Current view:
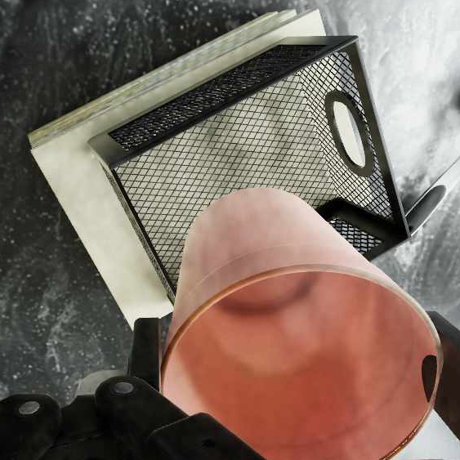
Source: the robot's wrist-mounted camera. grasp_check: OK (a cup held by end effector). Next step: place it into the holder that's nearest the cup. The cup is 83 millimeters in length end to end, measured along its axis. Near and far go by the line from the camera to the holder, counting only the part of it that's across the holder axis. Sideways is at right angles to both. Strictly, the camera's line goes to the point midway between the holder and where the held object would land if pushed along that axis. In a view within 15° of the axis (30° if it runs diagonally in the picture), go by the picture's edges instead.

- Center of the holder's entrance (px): [277, 207]
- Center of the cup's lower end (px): [254, 252]
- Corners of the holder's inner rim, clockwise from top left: [112, 168], [355, 41], [408, 237], [207, 354]
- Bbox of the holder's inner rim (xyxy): [112, 41, 408, 354]
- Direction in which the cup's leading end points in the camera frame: [-0.02, -0.42, 0.91]
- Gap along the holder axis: 12.9 mm
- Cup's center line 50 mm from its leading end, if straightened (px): [320, 306]
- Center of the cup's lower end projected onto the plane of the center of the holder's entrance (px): [241, 242]
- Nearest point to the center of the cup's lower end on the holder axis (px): [291, 215]
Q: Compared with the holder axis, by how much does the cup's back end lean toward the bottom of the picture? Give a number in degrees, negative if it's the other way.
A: 14
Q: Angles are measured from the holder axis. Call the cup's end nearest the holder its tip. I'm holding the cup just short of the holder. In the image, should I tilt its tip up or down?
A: Down
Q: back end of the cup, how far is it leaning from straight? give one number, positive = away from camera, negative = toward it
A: -9°
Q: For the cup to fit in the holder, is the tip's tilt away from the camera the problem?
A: Yes
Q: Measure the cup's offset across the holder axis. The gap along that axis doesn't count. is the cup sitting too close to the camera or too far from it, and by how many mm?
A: too close to the camera, 4.0 mm
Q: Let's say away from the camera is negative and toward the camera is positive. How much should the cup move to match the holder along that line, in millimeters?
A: -4.0 mm
